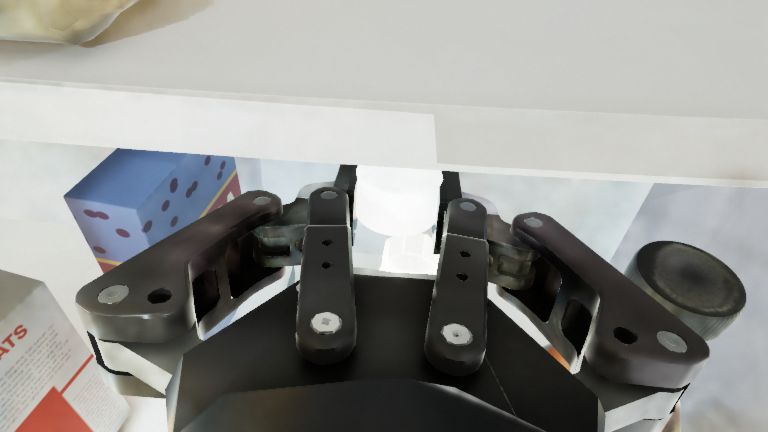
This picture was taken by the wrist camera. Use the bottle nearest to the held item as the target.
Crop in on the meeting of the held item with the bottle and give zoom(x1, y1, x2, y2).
zoom(290, 130, 490, 330)
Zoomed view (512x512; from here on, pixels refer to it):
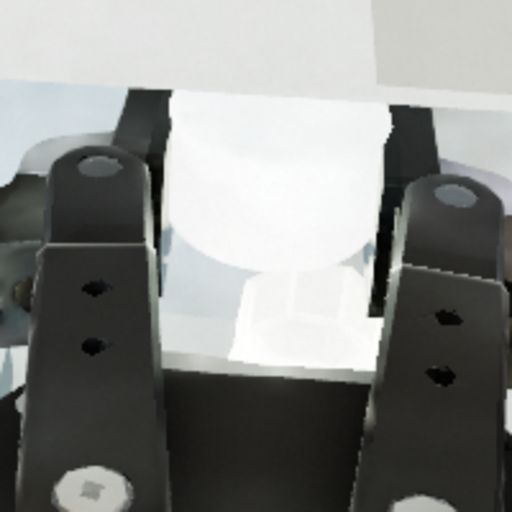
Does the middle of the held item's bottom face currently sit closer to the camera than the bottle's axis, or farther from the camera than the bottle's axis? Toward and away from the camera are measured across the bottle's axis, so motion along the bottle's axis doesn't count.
Closer
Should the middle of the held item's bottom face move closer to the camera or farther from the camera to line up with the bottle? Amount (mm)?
Farther, 3.1 mm
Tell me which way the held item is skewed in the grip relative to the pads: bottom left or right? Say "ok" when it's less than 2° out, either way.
ok
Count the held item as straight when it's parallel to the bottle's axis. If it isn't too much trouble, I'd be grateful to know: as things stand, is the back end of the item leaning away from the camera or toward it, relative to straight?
Away
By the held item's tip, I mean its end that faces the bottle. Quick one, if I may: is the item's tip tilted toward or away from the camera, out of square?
Toward
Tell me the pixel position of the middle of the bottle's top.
(314, 313)
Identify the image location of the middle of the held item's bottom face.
(271, 206)
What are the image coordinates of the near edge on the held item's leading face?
(260, 271)
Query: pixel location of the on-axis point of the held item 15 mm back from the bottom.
(280, 115)
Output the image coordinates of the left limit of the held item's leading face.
(165, 193)
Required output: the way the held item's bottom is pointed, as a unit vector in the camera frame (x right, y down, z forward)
[-0.07, 0.81, 0.59]
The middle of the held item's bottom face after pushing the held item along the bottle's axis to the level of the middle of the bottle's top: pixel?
(259, 320)
